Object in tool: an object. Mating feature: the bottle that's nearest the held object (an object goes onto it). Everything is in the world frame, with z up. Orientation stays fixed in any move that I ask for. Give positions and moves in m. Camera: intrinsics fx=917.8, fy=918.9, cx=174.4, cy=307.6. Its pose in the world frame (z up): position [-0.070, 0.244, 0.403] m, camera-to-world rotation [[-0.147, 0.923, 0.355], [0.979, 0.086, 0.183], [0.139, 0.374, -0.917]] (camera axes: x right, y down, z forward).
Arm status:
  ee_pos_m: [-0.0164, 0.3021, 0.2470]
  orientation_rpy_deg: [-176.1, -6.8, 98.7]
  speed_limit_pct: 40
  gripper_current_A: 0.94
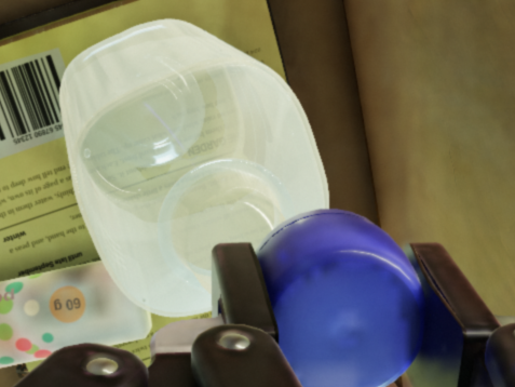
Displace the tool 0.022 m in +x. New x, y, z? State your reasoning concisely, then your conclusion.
Now at [-0.0164, 0.3021, 0.2470]
Move by [0.0220, 0.0000, 0.0000]
x: -0.0164 + 0.0220 = 0.0056
y: 0.3021 + 0.0000 = 0.3021
z: 0.2470 + 0.0000 = 0.2470
Answer: [0.0056, 0.3021, 0.2470]
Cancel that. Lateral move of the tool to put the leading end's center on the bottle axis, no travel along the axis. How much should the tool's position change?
[0.0054, -0.0081, 0.0000]
